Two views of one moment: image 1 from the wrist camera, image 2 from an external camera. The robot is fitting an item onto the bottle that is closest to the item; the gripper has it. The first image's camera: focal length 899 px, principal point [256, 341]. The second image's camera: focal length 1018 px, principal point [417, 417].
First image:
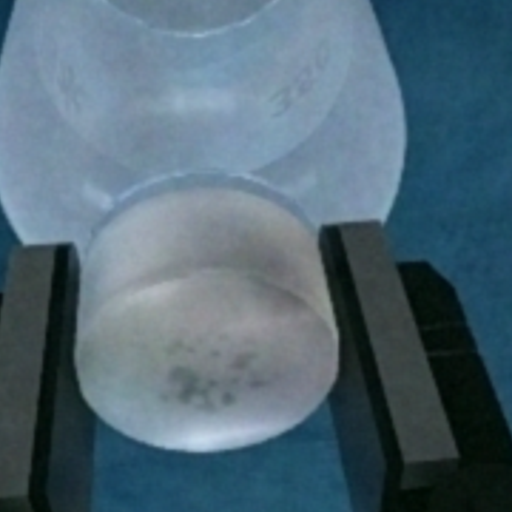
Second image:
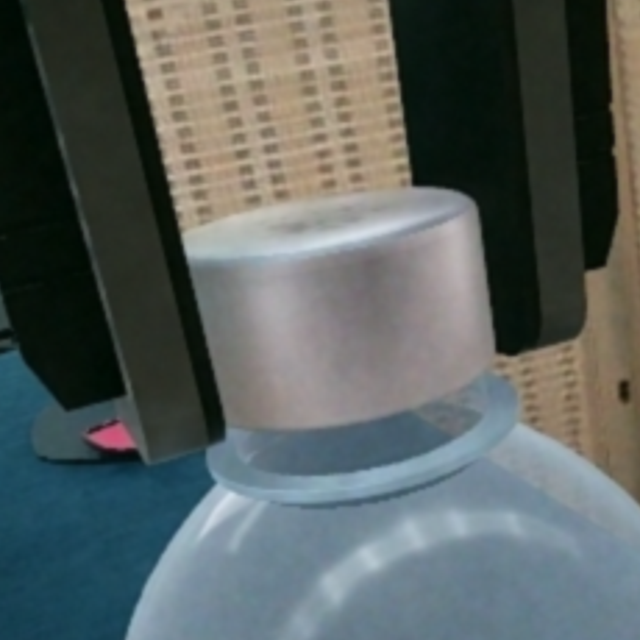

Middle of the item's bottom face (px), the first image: [203, 285]
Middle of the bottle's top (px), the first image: [205, 273]
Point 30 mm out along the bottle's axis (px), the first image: [213, 459]
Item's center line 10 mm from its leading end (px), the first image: [207, 343]
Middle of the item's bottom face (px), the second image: [343, 370]
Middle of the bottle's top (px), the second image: [362, 418]
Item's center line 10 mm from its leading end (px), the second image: [325, 271]
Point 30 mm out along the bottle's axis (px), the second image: [298, 103]
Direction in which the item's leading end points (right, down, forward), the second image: [0.15, 0.92, 0.36]
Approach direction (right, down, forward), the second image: [0.17, 0.92, 0.36]
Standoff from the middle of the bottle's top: 4.6 mm
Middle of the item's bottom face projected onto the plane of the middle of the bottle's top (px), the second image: [352, 413]
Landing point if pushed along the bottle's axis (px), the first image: [202, 261]
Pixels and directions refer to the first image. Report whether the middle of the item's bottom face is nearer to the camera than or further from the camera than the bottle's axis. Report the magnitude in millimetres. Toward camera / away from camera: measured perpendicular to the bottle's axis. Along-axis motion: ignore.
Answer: 2.0 mm nearer
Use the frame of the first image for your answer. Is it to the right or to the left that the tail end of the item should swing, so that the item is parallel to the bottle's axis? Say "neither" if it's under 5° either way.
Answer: neither
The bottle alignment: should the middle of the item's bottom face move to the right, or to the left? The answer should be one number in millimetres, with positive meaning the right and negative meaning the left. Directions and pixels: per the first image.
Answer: 0.3
